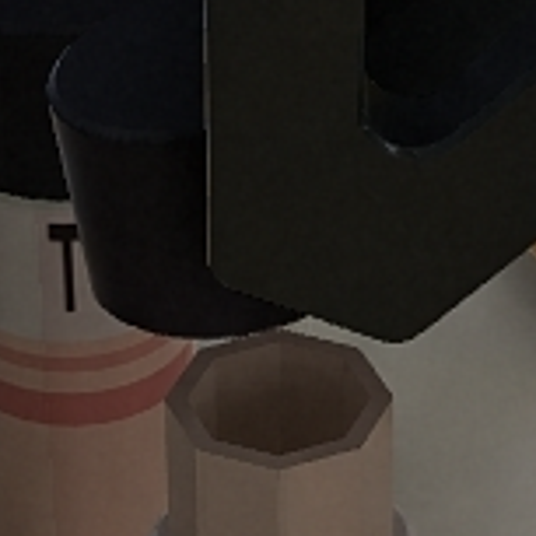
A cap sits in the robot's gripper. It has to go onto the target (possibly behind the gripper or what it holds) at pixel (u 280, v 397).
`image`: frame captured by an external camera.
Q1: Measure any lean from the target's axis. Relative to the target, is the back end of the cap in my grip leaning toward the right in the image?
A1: No
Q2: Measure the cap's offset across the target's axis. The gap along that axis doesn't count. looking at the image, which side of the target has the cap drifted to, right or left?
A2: left
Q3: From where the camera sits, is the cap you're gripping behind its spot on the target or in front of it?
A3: Behind
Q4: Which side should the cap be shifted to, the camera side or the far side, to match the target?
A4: The camera side, 3.2 mm.
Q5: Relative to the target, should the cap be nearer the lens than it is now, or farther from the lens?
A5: Nearer
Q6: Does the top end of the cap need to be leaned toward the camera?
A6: Yes
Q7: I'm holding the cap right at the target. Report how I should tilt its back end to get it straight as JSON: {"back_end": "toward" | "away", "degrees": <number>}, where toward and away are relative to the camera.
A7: {"back_end": "toward", "degrees": 4}
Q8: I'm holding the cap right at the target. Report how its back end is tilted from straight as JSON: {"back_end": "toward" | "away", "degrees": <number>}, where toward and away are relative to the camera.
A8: {"back_end": "away", "degrees": 4}
